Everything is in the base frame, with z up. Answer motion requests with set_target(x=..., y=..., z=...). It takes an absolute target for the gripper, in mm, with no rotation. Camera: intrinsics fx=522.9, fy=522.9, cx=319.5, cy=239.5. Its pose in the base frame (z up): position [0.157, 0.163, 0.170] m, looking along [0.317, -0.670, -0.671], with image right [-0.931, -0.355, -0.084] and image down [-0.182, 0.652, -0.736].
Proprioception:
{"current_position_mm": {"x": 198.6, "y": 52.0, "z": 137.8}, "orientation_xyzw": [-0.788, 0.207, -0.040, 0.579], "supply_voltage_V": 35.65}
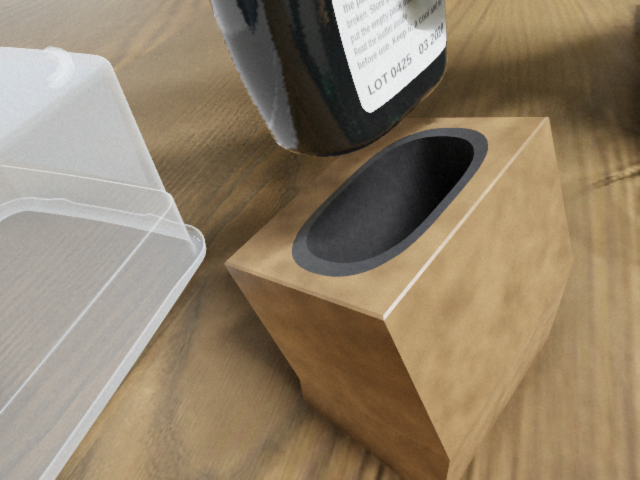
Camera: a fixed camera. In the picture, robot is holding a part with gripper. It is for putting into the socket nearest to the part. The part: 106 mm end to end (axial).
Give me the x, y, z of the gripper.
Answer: {"x": 198.6, "y": 52.0, "z": 137.8}
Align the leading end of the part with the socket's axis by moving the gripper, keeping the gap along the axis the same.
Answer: set_target(x=201.0, y=50.3, z=137.0)
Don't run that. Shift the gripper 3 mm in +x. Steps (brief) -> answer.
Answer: Now at {"x": 198.6, "y": 52.0, "z": 137.8}
Move by {"x": 3.0, "y": 0.0, "z": 0.0}
x: 198.6 + 3.0 = 201.6
y: 52.0 + 0.0 = 52.0
z: 137.8 + 0.0 = 137.8
Answer: set_target(x=201.6, y=52.0, z=137.8)
